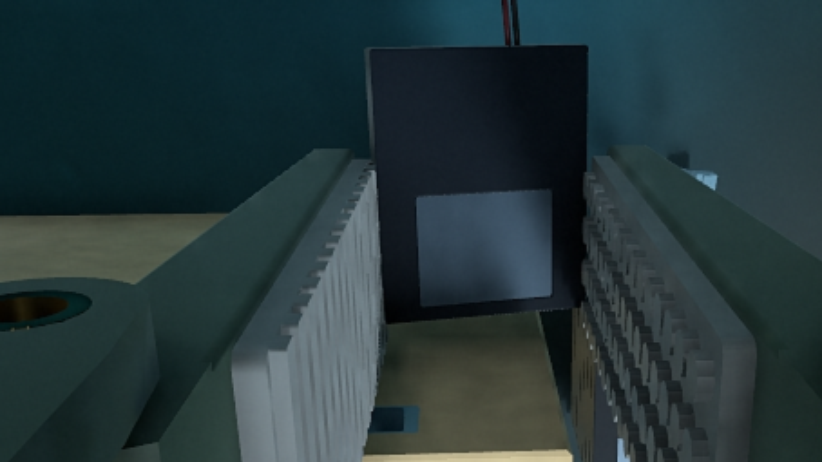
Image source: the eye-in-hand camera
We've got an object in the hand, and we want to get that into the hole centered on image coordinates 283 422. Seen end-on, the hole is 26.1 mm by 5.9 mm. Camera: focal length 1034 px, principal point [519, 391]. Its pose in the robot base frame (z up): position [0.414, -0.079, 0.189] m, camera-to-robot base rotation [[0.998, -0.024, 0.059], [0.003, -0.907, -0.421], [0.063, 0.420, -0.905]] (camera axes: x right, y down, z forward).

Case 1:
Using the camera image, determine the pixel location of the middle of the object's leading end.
[483, 311]

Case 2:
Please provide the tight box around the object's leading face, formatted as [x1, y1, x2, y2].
[379, 298, 585, 324]

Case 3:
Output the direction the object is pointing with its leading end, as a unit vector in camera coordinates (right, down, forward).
[0.01, 0.94, 0.34]

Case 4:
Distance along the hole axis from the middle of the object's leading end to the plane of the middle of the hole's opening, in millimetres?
6.2 mm

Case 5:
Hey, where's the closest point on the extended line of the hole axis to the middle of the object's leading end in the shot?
[277, 369]

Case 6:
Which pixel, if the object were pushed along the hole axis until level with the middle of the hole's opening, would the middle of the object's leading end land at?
[484, 358]

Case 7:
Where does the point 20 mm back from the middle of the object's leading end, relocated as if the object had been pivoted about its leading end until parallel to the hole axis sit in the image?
[481, 144]

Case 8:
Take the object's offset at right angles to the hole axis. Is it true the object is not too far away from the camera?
No

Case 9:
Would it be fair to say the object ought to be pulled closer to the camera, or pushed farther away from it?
pulled

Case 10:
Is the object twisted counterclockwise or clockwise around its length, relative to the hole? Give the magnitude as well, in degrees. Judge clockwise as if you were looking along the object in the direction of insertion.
12° counterclockwise

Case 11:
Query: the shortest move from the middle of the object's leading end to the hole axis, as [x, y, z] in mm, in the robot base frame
[-22.2, 0.0, 16.4]

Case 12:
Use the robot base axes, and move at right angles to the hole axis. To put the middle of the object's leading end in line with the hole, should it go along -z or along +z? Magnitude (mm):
16.4 mm +z

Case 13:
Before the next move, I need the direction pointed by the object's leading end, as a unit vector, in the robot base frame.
[0.01, -1.00, 0.09]

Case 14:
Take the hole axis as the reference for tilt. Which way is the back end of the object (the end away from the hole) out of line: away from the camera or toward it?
Away from the camera

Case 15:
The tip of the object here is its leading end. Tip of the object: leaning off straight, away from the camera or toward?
Toward

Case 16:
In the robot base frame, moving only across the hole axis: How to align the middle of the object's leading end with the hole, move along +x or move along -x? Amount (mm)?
22.2 mm -x

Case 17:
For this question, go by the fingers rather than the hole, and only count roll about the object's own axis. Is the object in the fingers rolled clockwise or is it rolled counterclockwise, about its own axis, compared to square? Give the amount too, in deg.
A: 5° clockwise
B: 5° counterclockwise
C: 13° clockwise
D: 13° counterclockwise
D
